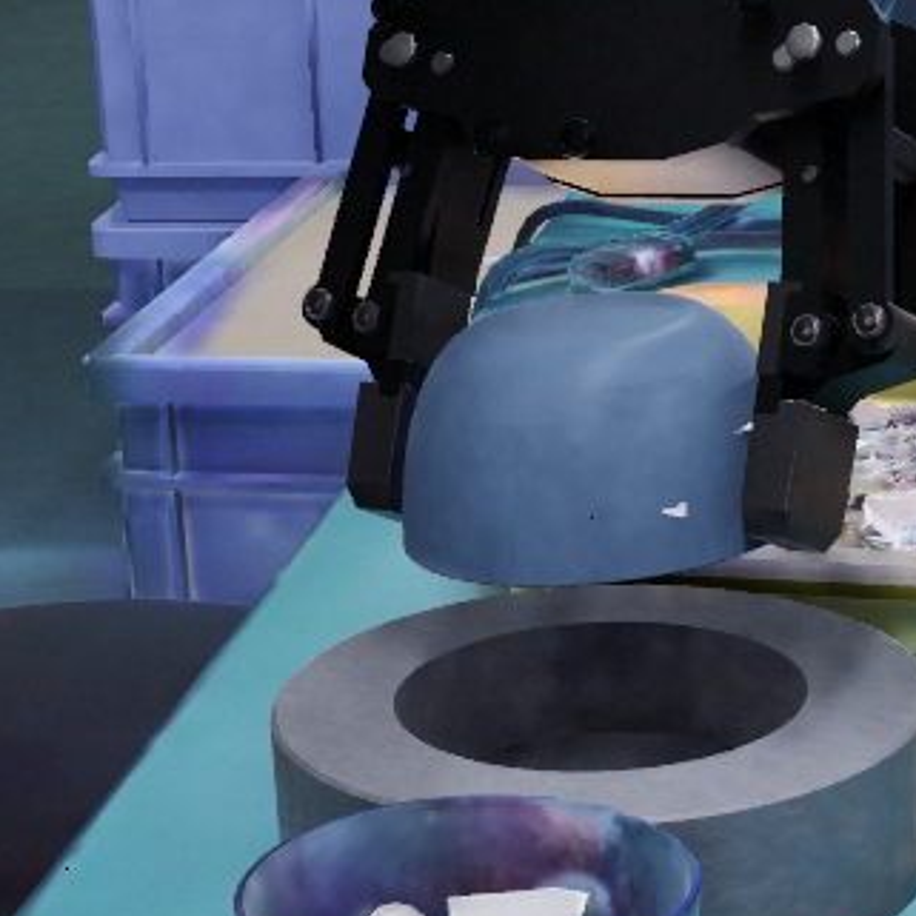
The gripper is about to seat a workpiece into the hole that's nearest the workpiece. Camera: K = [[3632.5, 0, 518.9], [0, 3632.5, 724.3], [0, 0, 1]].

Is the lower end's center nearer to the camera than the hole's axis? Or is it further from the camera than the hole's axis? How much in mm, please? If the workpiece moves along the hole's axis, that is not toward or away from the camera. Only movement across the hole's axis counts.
further, 3 mm

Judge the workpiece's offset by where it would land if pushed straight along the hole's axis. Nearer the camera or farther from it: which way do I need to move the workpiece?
Nearer the camera.

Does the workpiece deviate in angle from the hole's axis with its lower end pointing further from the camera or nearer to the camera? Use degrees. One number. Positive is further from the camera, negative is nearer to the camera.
-2.1

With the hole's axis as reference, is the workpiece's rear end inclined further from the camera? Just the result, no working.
yes

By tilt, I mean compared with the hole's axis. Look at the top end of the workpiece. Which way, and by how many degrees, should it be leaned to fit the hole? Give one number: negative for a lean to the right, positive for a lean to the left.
-3.6°

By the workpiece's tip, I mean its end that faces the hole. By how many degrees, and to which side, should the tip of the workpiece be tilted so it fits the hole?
3.6° to the left
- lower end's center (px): (605, 524)
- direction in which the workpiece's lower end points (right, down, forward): [0.11, 0.94, 0.33]
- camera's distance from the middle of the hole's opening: 56.0 cm
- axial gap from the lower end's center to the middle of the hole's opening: 26 mm
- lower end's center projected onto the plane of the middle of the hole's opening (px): (611, 684)
